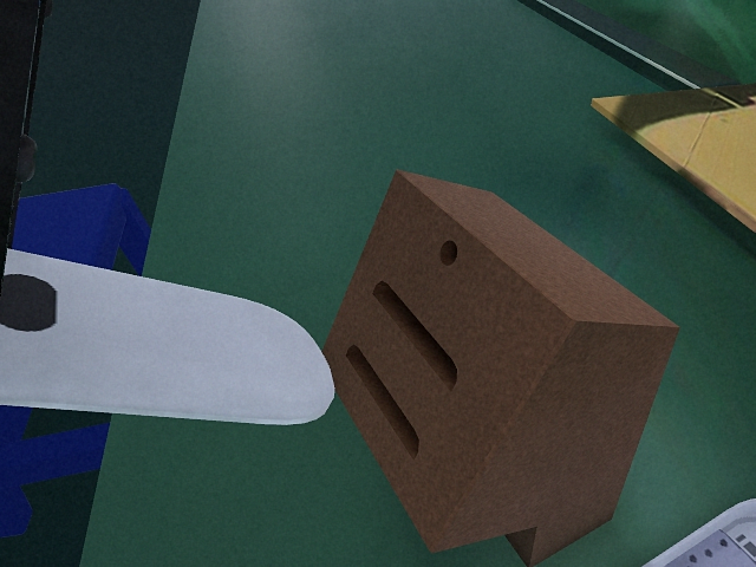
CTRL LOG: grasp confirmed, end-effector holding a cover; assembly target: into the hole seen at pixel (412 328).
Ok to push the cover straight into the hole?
No. Tilt the cover's tail end 8 deg down in the image, pivoting on its leading end. Move the cover 8 mm up in the image and 4 mm closer to the camera. Then guide it straight in.
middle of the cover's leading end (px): (323,362)
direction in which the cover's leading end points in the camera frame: [0.79, 0.21, 0.58]
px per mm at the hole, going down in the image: 4.1
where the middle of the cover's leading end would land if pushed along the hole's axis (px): (401,362)
